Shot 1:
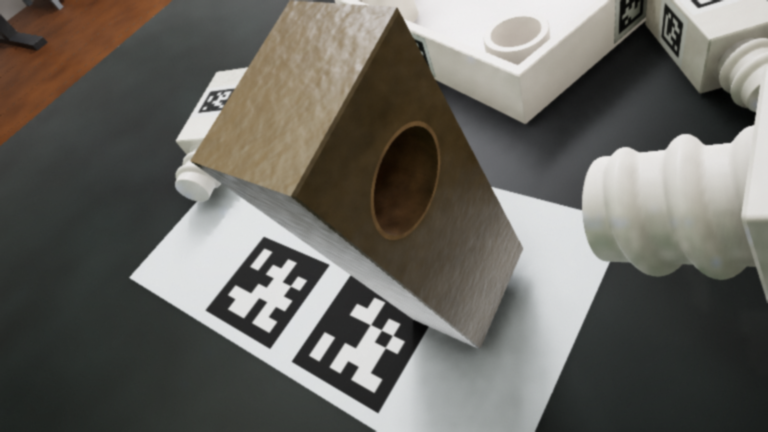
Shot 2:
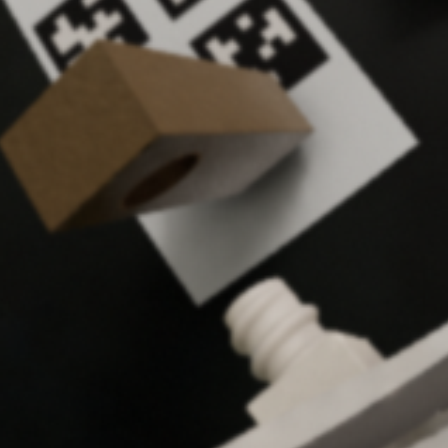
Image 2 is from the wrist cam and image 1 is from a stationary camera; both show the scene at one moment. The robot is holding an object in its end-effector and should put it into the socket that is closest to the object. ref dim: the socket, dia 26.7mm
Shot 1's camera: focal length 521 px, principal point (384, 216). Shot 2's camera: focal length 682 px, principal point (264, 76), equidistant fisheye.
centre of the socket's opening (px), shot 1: (408, 181)
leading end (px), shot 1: (604, 209)
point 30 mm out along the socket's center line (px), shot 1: (527, 215)
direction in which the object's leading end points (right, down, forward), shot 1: [-0.71, 0.03, 0.71]
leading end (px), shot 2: (253, 301)
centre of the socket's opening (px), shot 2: (160, 181)
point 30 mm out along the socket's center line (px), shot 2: (218, 265)
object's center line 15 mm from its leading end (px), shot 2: (285, 342)
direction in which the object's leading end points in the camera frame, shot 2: [-0.57, -0.58, 0.58]
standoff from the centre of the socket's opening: 44 mm
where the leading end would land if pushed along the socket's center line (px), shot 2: (164, 174)
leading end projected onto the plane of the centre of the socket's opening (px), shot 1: (410, 160)
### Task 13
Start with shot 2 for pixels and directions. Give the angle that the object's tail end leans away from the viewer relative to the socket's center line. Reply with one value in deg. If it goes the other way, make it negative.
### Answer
-20
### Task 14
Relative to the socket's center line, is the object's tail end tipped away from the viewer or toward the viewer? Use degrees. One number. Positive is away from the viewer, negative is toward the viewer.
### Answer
-20
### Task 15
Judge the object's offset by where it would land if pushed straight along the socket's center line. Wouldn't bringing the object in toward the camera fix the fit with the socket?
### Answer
No
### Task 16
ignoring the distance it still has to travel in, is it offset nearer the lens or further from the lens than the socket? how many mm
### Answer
nearer the lens, 5 mm
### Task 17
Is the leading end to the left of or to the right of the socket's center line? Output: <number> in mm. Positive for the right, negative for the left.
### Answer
2
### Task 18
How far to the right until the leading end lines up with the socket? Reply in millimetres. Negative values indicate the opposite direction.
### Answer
-2
